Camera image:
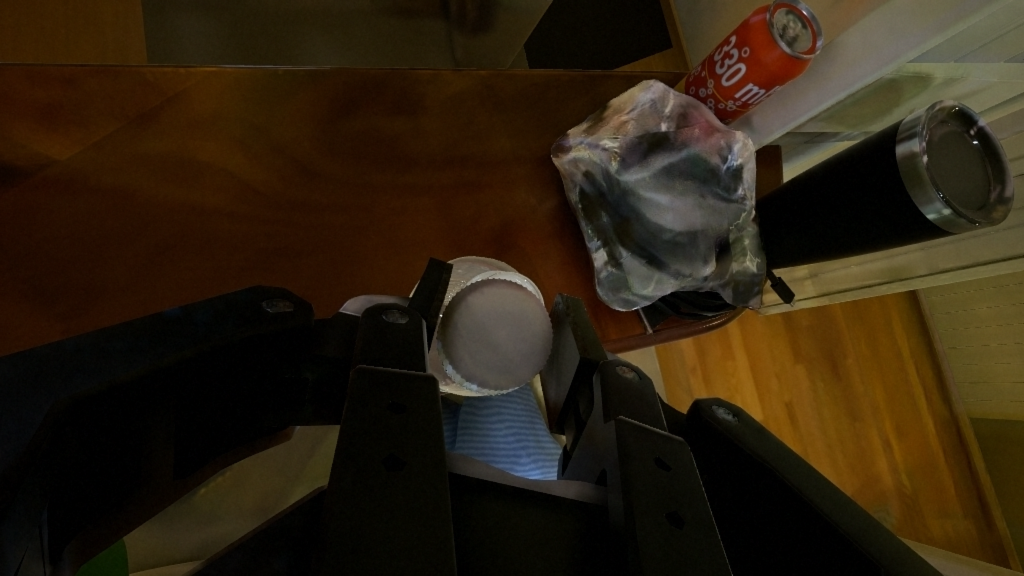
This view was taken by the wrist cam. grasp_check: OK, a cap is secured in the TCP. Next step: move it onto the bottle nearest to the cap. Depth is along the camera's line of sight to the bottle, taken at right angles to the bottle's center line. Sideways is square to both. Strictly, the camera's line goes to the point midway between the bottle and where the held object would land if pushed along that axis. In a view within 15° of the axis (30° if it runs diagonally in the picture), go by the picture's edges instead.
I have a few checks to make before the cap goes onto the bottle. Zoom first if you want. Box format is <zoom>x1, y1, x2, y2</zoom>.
<zoom>330, 240, 570, 480</zoom>
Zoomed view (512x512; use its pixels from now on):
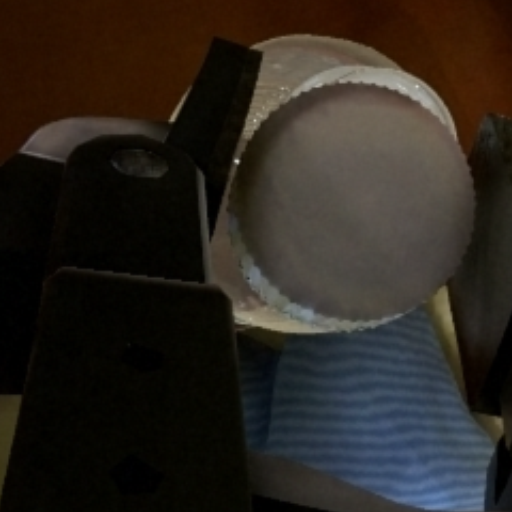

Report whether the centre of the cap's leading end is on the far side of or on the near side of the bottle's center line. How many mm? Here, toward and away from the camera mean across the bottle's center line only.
near side, 16.1 mm

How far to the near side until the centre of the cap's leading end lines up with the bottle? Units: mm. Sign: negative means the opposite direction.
-16.1

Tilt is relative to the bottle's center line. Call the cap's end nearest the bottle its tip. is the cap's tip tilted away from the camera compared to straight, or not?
yes

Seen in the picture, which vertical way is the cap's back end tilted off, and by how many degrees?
Up, 7°

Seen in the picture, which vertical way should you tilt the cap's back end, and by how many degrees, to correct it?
Down, 7°

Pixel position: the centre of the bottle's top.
[384, 143]

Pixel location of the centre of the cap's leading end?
[340, 217]

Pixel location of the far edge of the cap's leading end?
[438, 171]

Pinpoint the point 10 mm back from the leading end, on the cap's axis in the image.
[352, 203]

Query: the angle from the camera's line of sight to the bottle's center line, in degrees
19 degrees

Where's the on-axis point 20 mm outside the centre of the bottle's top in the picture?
[426, 121]

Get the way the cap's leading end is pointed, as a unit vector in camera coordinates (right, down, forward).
[-0.19, 0.28, 0.94]

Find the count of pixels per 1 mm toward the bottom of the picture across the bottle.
6.3

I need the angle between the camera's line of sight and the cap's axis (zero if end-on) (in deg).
13 degrees

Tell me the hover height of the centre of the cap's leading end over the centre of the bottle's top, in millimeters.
17.8 mm

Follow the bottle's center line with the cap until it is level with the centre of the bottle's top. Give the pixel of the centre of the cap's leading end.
[312, 226]
